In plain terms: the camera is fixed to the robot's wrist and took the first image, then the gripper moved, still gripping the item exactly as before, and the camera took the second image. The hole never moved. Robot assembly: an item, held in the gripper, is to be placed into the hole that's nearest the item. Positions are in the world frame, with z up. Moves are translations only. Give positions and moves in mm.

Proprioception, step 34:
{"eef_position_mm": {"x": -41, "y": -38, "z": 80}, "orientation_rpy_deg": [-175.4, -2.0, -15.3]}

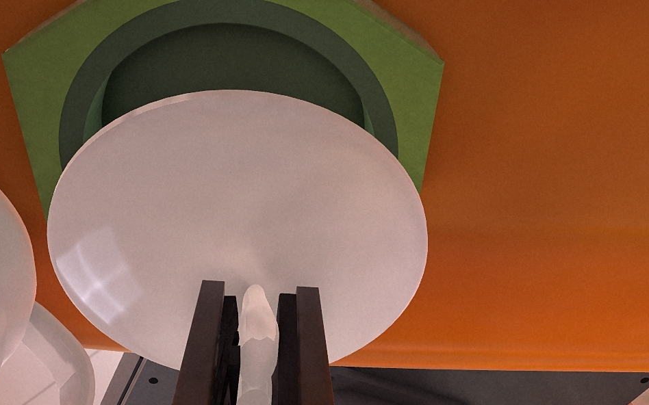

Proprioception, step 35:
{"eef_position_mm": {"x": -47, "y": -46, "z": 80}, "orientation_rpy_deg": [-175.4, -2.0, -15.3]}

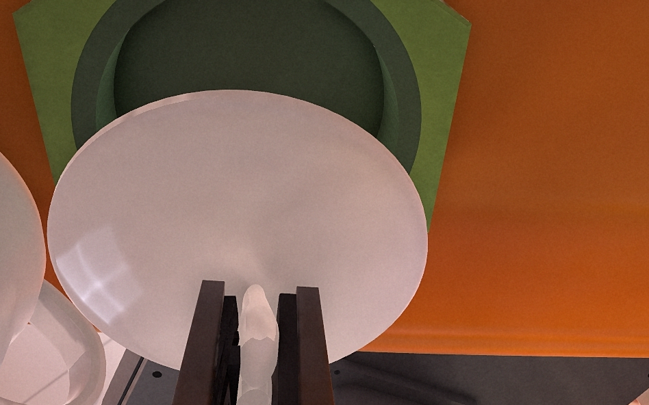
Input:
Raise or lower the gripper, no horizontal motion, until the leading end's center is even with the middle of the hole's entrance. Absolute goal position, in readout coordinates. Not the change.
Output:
{"x": -47, "y": -46, "z": 43}
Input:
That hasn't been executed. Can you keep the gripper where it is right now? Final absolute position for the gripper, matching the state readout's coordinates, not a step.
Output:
{"x": -47, "y": -46, "z": 80}
